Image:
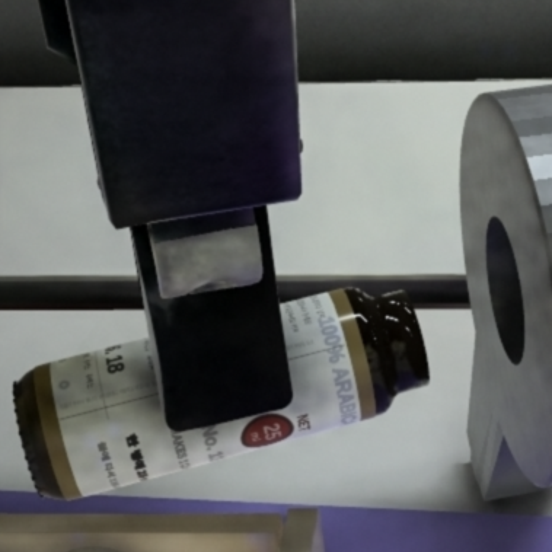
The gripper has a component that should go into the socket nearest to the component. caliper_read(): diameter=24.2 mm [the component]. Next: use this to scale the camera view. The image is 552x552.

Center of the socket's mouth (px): (504, 290)
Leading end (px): (414, 337)
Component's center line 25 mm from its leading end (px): (282, 372)
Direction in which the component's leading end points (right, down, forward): [0.95, -0.24, 0.20]
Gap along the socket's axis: 17.6 mm
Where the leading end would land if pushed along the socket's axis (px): (507, 323)
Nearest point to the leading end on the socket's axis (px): (411, 304)
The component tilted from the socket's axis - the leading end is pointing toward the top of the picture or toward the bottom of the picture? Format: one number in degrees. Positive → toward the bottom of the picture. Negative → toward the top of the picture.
-6
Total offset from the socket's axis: 6.3 mm
